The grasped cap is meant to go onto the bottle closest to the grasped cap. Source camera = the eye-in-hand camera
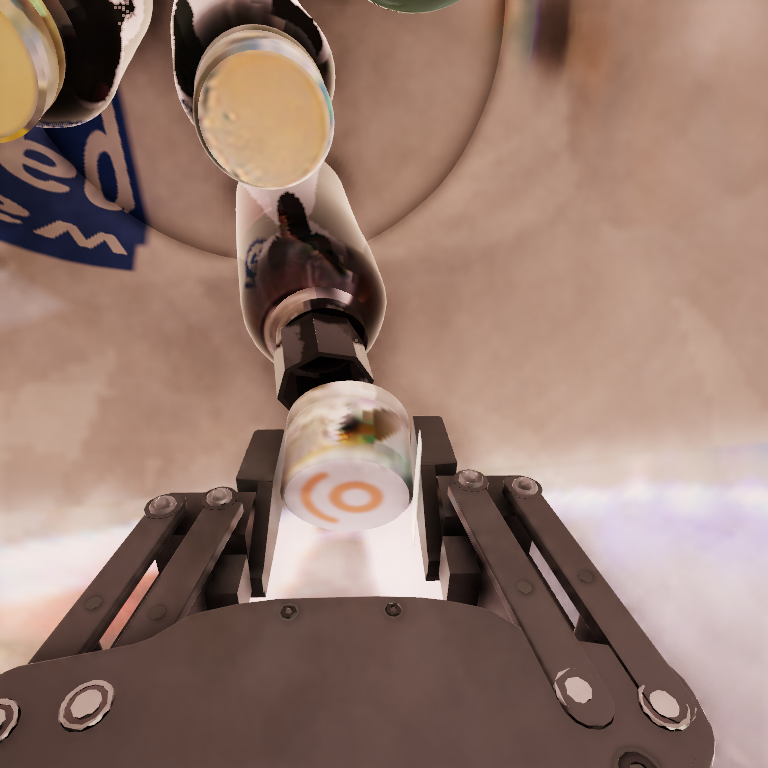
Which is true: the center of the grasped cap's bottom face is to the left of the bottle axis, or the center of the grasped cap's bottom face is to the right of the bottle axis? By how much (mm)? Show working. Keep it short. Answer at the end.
Leading end at (348, 427), bottle at (325, 389)
Gap along the axis ≈ 14.7 mm
Pushed straight on, it lands at (340, 387)
Its miss has a component of 14.8 px right
Scale that way ≈ 3.7 px/mm
Offset = 14.8 / 3.7 = 4.0 mm
Answer: 4.0 mm right

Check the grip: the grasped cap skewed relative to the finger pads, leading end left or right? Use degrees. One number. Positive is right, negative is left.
0

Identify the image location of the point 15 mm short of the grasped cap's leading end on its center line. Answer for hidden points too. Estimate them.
(347, 475)

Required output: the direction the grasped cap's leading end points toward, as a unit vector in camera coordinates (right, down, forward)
[-0.03, -0.69, 0.73]

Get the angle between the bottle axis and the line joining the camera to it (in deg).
43
